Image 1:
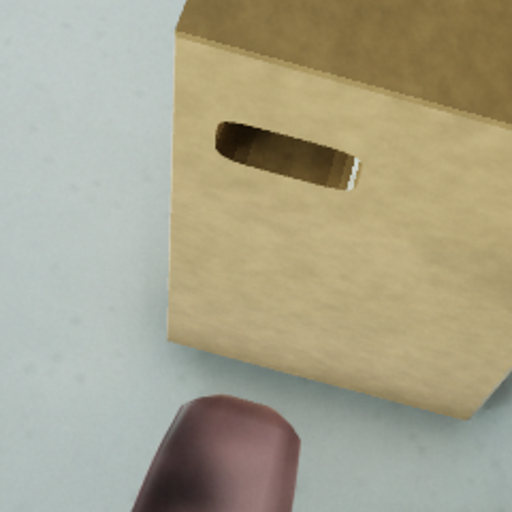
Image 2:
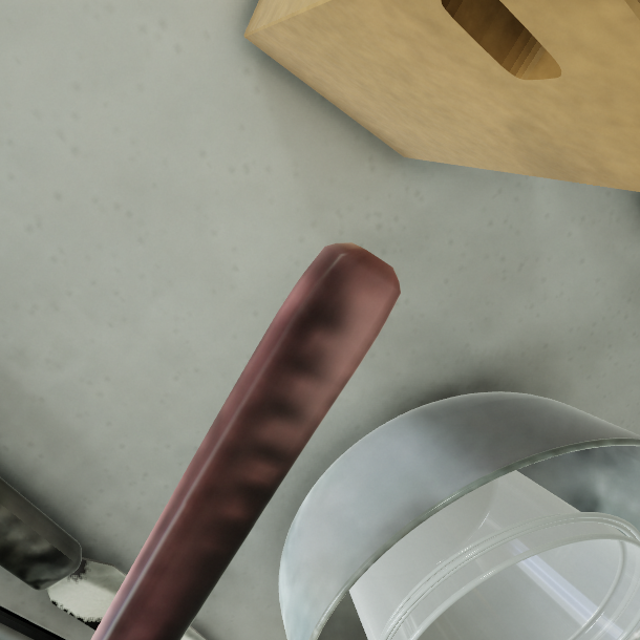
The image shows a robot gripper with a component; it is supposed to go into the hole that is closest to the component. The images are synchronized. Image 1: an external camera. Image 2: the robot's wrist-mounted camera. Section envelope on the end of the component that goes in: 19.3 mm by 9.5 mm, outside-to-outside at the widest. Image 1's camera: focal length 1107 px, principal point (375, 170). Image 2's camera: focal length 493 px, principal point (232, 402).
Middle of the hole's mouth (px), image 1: (288, 157)
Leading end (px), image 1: (244, 406)
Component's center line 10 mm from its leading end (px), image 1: (222, 482)
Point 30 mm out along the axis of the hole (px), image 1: (228, 355)
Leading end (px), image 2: (371, 253)
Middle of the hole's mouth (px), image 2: (501, 37)
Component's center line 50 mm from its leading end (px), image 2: (241, 466)
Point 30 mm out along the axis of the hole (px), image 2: (385, 229)
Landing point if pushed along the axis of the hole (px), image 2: (492, 55)
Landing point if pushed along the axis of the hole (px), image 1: (308, 181)
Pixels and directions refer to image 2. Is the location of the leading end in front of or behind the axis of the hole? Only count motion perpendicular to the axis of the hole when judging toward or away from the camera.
Behind
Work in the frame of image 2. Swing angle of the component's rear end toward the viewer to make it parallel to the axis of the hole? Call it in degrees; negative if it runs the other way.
0
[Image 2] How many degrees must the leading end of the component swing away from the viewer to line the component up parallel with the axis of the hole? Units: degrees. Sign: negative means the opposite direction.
0
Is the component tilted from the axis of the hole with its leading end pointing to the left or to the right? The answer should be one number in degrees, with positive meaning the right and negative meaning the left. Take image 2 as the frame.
0
